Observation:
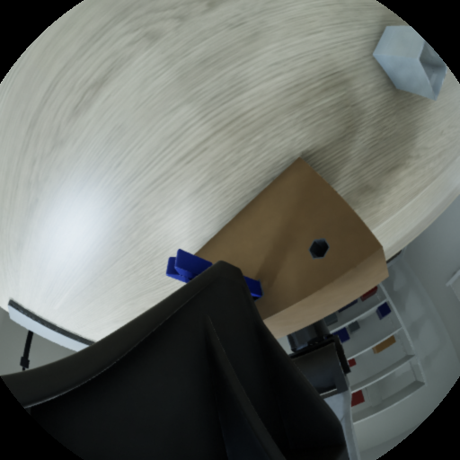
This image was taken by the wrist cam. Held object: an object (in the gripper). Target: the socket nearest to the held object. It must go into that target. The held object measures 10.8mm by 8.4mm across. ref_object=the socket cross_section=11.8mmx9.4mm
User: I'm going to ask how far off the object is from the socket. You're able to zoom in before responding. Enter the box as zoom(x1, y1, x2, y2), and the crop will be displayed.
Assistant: zoom(170, 210, 300, 340)
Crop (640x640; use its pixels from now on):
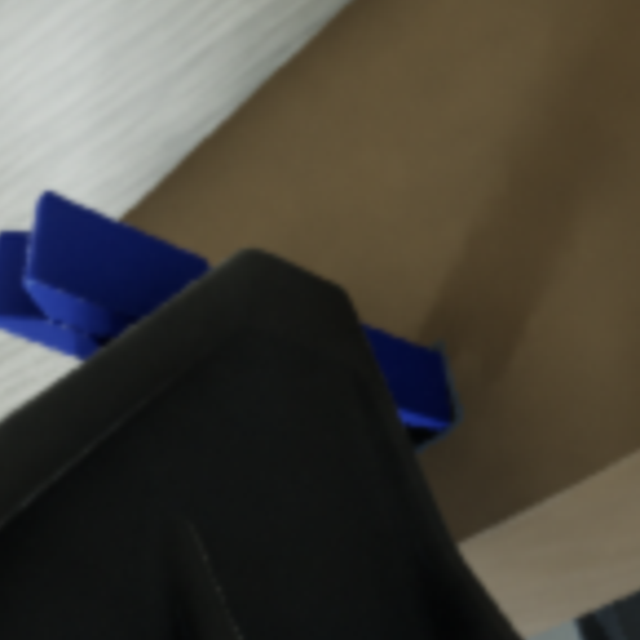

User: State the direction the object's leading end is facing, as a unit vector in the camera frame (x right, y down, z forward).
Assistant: [0.73, 0.43, 0.53]

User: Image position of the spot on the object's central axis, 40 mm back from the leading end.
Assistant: (64, 278)

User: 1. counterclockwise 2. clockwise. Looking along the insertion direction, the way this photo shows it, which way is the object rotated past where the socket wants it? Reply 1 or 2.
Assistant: 2

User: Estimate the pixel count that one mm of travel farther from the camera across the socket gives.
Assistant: 6.9

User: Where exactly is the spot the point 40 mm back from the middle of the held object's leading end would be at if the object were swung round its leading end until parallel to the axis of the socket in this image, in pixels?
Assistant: (61, 285)

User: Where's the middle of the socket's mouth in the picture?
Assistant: (405, 408)

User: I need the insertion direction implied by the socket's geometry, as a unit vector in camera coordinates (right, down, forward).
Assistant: [0.73, 0.42, 0.53]

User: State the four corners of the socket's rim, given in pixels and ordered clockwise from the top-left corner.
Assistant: (357, 394), (437, 343), (458, 423), (373, 471)

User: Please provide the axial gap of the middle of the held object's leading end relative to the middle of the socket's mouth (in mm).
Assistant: 1.9 mm

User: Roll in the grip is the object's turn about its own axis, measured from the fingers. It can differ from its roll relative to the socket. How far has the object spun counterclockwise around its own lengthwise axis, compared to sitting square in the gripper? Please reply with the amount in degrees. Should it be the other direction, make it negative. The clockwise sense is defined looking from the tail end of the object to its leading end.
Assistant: -10

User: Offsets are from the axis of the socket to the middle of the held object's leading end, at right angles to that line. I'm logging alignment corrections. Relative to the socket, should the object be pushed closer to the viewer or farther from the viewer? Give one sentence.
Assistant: It should be pushed farther from the viewer.

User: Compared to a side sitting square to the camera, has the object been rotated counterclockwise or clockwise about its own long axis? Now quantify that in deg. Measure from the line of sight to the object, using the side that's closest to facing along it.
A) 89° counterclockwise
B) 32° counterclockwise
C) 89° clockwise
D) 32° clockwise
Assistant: B

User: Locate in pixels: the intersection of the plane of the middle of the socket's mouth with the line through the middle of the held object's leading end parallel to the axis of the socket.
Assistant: (420, 409)
